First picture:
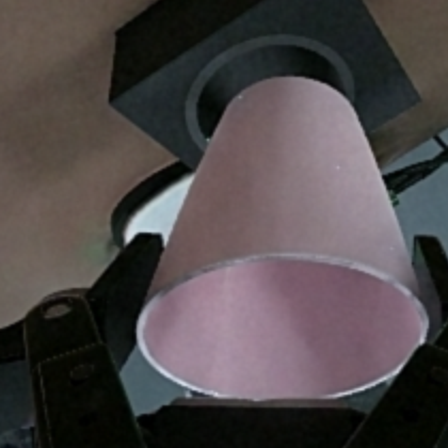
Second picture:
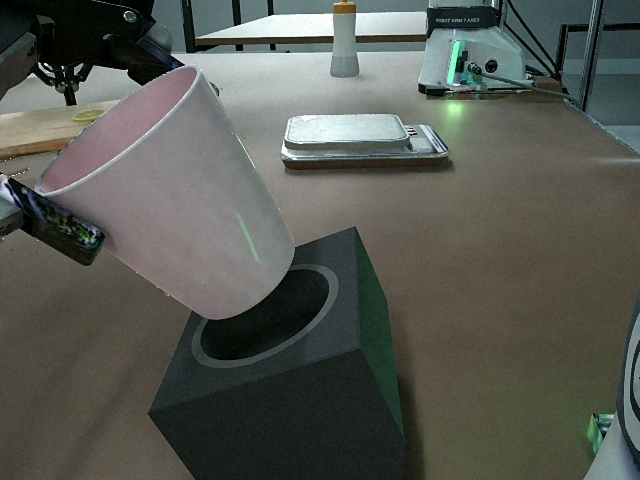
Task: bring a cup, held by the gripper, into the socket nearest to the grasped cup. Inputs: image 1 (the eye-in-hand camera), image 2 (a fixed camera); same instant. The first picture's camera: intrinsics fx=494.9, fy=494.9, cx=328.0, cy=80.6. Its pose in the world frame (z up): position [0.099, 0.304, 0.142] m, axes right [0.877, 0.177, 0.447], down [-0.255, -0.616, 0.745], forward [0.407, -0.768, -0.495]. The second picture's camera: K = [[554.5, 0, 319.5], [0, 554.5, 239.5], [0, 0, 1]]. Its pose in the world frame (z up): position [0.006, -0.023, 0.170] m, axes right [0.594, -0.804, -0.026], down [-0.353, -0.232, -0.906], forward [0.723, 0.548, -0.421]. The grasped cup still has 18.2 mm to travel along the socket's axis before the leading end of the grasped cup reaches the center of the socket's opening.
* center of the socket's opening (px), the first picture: (273, 108)
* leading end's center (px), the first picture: (290, 128)
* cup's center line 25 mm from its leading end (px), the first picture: (289, 174)
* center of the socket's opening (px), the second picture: (264, 311)
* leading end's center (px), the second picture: (246, 274)
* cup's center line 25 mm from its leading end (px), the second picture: (213, 236)
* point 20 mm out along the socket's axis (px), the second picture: (245, 275)
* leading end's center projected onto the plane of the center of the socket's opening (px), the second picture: (263, 305)
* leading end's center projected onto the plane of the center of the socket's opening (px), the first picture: (281, 100)
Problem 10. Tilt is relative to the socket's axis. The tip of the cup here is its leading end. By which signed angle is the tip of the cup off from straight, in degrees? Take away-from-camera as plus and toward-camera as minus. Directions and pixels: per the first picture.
+3°
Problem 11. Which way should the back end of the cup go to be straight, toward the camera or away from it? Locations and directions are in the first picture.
Away from the camera, by 3°.
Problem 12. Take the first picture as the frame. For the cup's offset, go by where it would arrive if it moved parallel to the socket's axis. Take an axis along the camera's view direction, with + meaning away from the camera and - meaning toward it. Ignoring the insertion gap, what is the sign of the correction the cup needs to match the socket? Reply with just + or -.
+
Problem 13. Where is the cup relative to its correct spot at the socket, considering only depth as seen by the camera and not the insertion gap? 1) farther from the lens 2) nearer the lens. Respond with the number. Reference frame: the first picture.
2
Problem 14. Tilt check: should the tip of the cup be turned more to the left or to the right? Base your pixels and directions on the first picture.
left
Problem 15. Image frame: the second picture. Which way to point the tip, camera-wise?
Toward the camera.
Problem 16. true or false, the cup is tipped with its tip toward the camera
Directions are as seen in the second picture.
false
